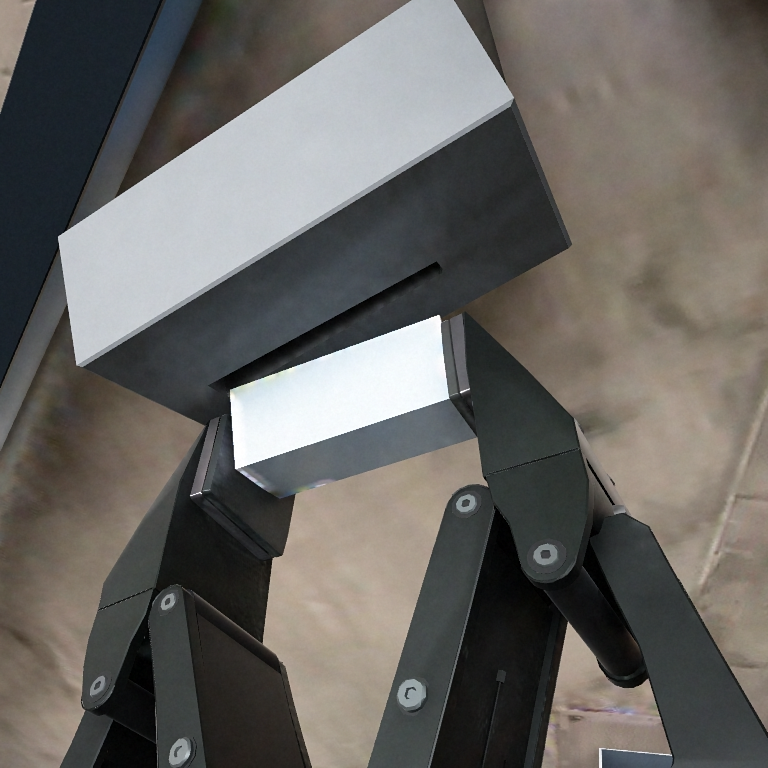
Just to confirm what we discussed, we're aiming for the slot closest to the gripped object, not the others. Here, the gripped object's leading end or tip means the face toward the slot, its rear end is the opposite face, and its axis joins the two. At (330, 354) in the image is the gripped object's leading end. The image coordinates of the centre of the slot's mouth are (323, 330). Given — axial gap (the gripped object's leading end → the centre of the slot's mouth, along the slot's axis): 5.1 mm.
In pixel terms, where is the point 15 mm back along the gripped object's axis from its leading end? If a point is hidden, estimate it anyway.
(336, 420)
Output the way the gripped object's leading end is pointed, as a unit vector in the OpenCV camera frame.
[-0.12, -0.85, 0.51]
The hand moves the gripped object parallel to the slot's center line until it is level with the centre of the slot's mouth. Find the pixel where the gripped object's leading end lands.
(323, 334)
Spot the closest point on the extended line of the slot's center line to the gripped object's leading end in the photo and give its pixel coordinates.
(330, 350)
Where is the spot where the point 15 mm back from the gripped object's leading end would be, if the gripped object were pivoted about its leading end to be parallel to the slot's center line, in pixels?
(352, 417)
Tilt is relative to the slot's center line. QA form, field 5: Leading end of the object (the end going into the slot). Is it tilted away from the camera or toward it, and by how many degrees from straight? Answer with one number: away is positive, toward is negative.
2°
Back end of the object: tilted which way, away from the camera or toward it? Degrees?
Toward the camera, 2°
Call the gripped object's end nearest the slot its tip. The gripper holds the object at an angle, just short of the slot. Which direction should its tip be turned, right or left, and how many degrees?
Left, 11 degrees
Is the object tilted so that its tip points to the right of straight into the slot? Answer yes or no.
yes
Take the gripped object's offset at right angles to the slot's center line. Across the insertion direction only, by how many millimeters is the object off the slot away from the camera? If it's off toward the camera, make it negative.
+1.5 mm
